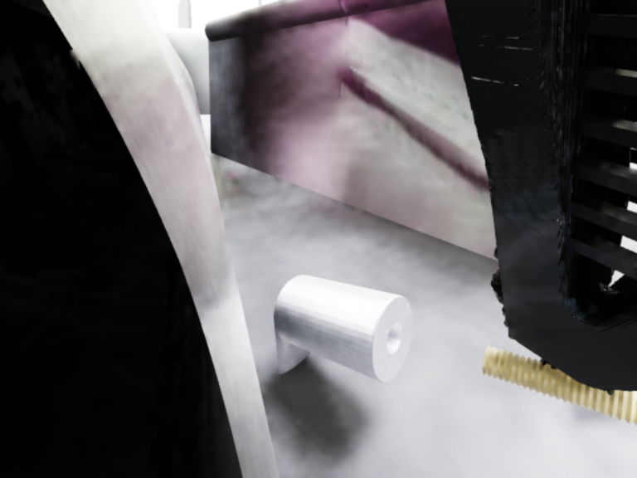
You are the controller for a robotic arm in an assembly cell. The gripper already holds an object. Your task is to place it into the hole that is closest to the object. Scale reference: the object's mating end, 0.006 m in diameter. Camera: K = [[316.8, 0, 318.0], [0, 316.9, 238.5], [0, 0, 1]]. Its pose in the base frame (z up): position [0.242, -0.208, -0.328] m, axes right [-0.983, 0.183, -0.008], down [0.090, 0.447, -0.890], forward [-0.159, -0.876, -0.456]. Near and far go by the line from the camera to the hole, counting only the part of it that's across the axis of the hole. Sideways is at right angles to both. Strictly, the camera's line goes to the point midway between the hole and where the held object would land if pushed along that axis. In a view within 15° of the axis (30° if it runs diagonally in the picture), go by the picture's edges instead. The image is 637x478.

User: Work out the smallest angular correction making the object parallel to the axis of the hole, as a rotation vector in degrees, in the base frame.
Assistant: [0, -1, 1]
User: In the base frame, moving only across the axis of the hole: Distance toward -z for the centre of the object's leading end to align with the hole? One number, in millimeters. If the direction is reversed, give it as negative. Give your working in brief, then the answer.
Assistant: Move toward the bottom of the picture ≈ 1.4 mm, along [0.40, 0.55, -0.73]
Move further from the camera ≈ 4.8 mm, along [-0.66, -0.38, -0.65]
z: 1.4 × -0.73 + 4.8 × -0.65 = -4.1 mm
Answer: 4.1
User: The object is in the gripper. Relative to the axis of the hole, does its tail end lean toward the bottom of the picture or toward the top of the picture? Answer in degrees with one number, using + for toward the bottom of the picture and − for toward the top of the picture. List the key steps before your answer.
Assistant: Leading end at (486, 360)
20 mm back along its center line: (621, 401)
If it were straight, that would be at (621, 400)
The difference has a component of 1.0 px toward the bottom of the picture
At about 6.43 px/mm, that's 1.0 / 6.43 = 0.2 mm
Its tail end leans asin(0.2 / 20) = 1° that way, so its leading end points toward the top of the picture
Answer: 1
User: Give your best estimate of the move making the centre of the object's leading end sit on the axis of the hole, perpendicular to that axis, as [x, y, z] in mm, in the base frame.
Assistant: [-2.6, -1.0, -4.1]
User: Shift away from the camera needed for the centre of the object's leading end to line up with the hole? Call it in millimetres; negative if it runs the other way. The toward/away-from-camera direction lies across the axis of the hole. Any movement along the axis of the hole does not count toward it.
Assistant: 4.8
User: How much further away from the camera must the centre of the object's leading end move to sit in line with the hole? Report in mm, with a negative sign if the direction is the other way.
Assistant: 4.8
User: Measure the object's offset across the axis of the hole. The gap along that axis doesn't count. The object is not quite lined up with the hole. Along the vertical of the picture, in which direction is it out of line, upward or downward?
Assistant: Upward
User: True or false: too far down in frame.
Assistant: False
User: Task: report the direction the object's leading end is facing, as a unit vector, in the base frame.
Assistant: [0.61, -0.76, -0.23]
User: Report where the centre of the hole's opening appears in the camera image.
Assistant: (394, 338)
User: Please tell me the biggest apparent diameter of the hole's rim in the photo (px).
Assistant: 32 px
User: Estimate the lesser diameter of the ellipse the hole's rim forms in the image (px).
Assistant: 13 px
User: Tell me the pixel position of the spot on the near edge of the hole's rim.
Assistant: (387, 336)
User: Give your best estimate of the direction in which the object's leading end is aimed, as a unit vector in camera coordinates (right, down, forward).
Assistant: [-0.74, -0.08, 0.67]
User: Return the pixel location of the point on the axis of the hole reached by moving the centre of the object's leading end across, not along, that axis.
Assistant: (490, 368)
